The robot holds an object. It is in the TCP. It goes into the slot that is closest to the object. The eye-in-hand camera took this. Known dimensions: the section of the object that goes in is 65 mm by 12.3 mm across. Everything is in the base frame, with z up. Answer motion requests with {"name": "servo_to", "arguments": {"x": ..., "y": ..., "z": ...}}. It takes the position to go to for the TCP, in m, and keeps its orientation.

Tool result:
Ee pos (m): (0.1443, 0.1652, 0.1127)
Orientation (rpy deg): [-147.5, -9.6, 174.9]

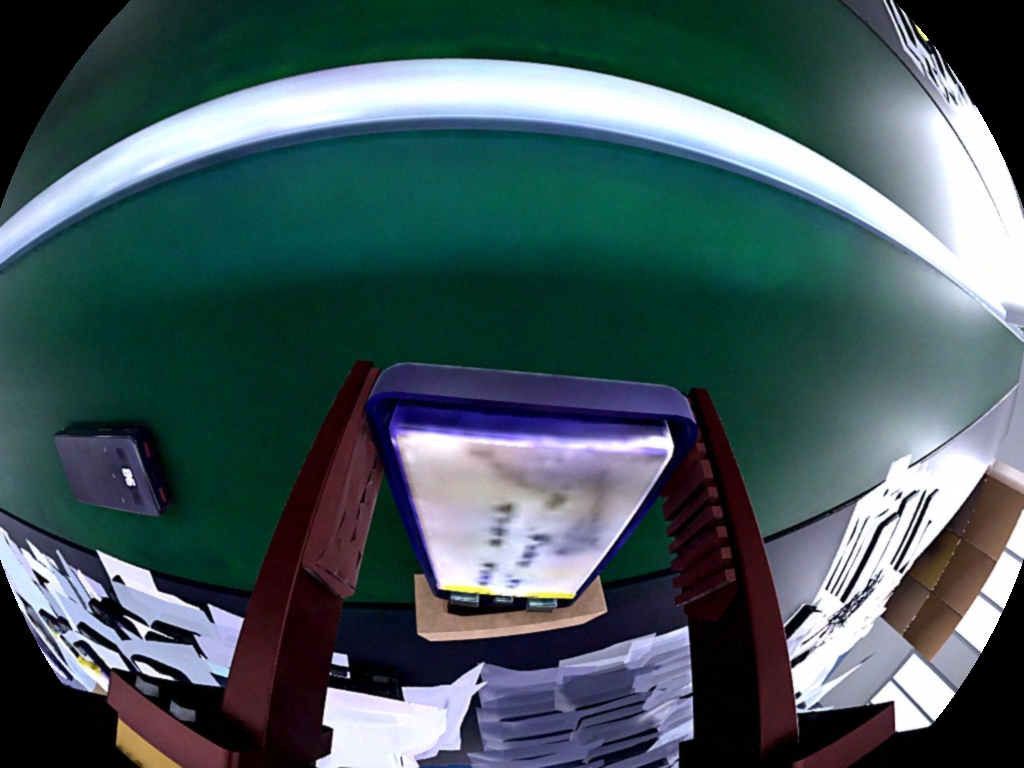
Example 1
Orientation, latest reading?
[-147.5, -9.6, 174.9]
